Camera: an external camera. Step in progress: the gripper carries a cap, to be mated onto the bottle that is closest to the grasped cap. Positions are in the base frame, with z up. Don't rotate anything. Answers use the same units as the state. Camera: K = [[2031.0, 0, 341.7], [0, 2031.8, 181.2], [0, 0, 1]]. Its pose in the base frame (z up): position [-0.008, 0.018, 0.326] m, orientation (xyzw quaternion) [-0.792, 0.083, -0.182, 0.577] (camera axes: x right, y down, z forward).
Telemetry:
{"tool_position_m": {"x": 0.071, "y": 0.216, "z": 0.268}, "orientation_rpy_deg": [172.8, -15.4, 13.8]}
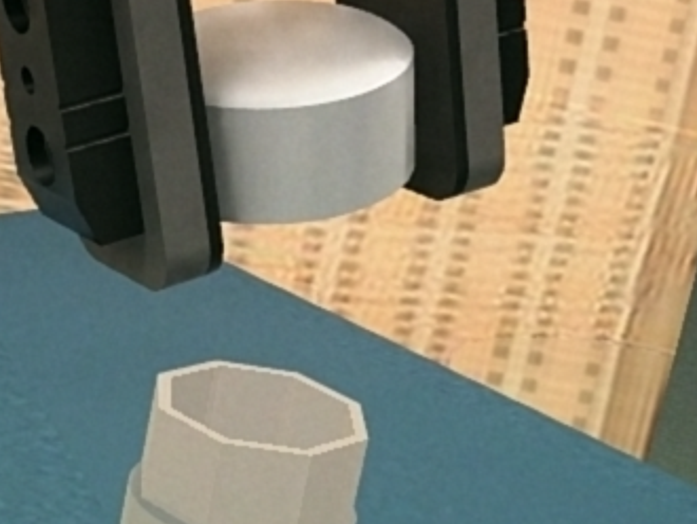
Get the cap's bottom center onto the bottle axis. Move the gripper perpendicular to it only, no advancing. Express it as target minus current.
{"x": 0.002, "y": -0.006, "z": 0.000}
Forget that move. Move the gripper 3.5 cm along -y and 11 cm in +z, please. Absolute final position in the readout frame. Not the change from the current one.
{"x": 0.071, "y": 0.181, "z": 0.378}
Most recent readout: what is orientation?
[172.8, -15.4, 13.8]
